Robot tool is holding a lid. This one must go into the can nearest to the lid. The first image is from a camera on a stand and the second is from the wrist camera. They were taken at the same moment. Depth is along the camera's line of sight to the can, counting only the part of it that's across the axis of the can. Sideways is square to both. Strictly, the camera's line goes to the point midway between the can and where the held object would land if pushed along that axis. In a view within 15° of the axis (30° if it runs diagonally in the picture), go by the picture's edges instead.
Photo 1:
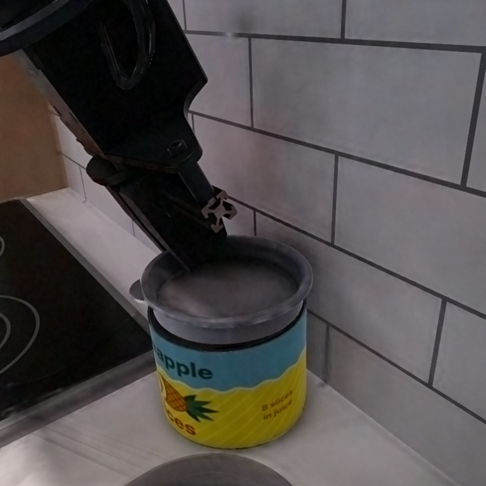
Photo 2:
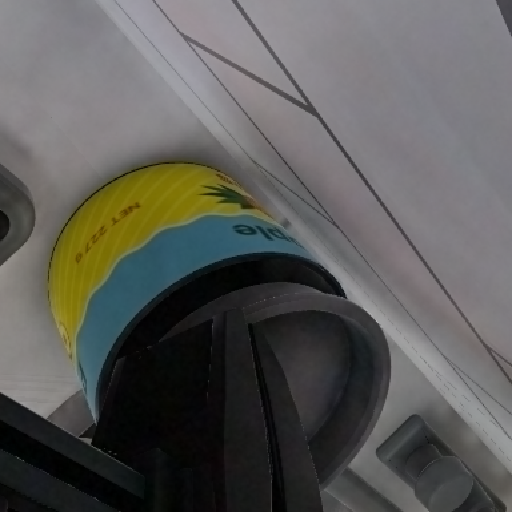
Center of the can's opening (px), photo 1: (227, 301)
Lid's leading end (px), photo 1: (228, 297)
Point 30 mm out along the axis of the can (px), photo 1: (221, 235)
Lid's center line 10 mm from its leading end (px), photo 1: (227, 276)
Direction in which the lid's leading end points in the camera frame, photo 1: [0.03, 0.89, 0.46]
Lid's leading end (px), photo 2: (243, 393)
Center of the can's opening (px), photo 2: (232, 373)
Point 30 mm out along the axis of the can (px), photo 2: (296, 467)
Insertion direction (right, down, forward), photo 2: [-0.44, -0.43, 0.79]
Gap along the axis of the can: 4 mm
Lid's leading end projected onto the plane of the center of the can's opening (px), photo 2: (236, 383)
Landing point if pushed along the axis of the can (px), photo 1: (228, 305)
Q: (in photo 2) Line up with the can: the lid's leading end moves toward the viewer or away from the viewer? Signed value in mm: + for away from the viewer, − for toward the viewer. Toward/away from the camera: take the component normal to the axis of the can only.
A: -3
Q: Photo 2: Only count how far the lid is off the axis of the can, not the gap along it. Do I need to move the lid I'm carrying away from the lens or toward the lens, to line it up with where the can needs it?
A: I need to move it toward the lens.
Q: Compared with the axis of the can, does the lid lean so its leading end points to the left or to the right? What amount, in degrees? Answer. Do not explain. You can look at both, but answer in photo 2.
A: Left, 1 deg
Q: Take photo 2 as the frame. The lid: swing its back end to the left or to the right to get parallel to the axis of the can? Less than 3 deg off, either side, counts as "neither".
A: neither
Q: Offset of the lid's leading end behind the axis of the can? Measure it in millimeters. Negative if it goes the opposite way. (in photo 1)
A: -3
